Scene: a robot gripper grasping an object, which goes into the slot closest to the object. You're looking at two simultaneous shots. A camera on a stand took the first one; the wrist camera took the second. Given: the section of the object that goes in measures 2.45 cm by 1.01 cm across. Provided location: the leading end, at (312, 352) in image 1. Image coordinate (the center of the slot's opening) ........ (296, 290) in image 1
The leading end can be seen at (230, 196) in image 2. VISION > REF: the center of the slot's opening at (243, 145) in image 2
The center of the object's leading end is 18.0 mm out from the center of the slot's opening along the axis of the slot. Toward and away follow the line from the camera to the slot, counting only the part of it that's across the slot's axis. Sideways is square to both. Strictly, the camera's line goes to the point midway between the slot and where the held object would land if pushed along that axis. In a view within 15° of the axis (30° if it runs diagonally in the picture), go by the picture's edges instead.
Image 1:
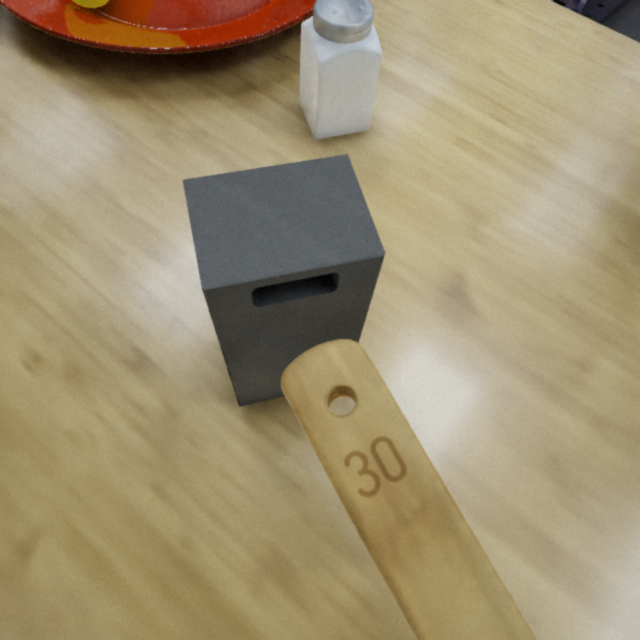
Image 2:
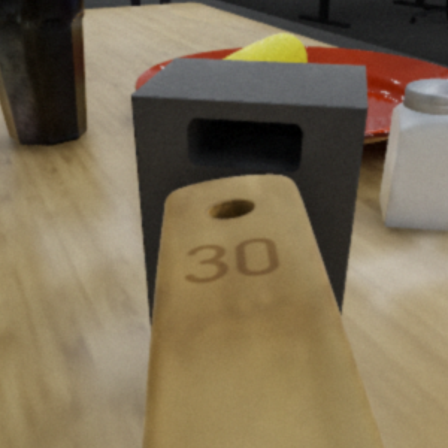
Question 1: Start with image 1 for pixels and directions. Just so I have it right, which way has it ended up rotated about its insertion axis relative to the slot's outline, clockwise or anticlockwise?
Anticlockwise
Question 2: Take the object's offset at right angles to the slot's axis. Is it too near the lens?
No
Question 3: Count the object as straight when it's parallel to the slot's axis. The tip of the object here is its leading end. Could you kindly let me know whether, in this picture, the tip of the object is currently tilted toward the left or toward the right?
The tip is tilted toward the left.
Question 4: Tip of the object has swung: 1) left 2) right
1
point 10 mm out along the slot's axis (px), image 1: (304, 320)
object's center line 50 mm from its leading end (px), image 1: (409, 524)
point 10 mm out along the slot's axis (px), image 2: (235, 161)
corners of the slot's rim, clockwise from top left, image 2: (186, 117), (303, 124), (299, 172), (188, 164)
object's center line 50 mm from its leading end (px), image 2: (248, 357)
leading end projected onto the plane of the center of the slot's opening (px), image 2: (245, 162)
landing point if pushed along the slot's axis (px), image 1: (297, 296)
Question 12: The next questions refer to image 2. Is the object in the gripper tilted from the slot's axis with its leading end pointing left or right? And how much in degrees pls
left, 11.3°
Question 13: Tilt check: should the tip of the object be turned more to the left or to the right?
right
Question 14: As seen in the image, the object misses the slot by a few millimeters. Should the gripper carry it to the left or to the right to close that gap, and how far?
To the left, 1.9 mm
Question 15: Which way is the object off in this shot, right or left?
It's off to the right.
